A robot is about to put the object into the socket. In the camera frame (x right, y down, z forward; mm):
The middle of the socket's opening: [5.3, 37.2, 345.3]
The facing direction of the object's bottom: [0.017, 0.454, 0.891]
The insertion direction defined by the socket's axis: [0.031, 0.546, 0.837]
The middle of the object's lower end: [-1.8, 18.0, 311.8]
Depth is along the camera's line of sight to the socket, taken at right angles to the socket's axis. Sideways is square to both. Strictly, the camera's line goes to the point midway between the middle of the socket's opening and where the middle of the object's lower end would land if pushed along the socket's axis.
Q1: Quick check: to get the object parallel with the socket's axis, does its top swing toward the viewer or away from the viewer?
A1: Away
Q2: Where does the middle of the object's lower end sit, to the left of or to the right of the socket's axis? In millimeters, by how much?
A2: Left, 6 mm
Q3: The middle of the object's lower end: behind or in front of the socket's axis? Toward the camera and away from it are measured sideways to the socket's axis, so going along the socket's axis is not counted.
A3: In front
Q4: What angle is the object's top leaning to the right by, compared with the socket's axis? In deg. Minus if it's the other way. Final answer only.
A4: +1
